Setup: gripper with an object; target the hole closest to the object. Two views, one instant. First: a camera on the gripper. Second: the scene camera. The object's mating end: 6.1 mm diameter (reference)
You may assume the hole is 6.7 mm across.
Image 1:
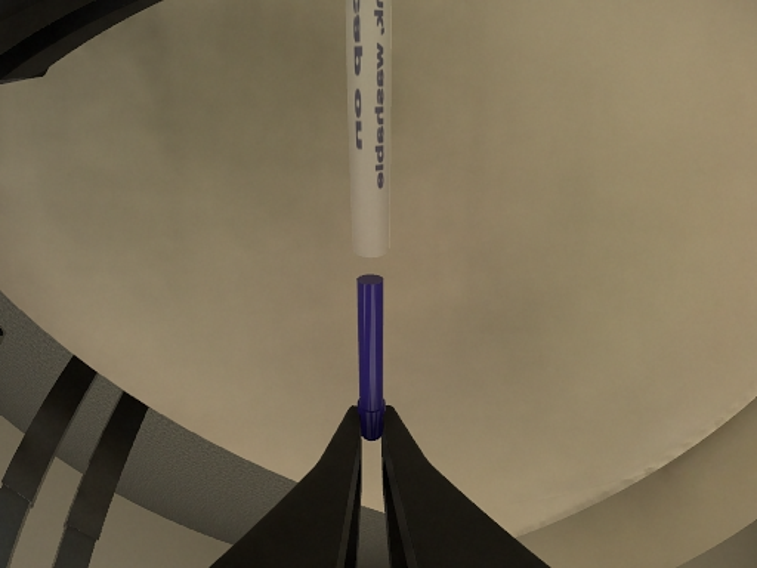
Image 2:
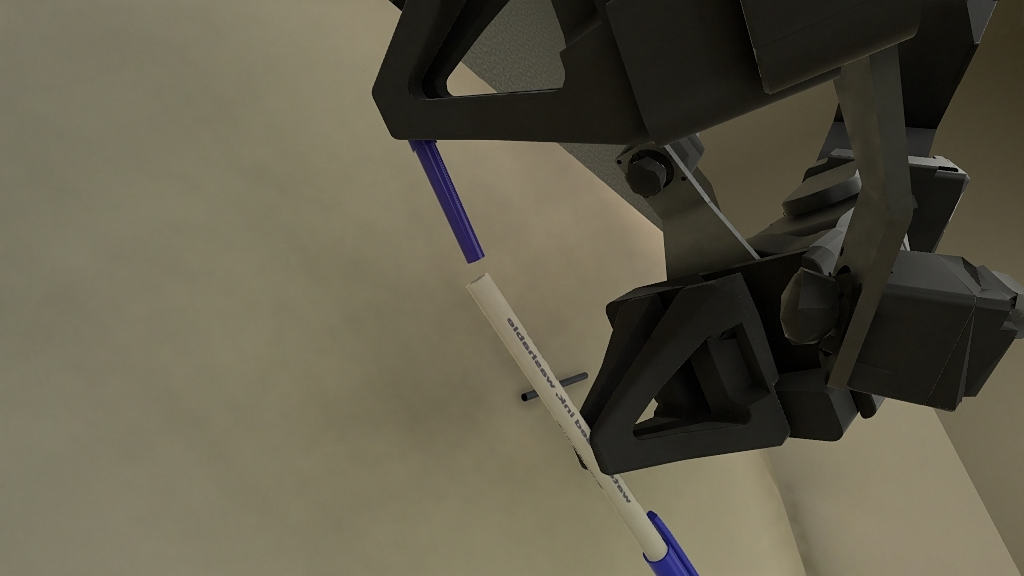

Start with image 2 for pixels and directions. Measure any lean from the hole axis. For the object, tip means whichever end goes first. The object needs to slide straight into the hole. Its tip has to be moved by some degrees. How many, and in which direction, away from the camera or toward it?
6 degrees, toward the camera.
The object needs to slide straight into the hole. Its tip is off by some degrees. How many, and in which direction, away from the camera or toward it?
6 degrees, away from the camera.
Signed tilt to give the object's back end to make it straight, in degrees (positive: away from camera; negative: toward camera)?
+6°
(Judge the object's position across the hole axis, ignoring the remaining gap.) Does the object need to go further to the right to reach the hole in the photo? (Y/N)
N
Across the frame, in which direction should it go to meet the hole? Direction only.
left
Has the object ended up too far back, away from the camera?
No
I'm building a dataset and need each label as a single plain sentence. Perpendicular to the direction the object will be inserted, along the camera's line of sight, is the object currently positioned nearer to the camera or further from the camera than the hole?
It is positioned nearer to the camera.
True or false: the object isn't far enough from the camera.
True
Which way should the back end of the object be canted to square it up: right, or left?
It should be canted left.
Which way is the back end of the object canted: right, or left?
It's canted right.
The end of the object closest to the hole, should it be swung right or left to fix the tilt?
It should be swung right.
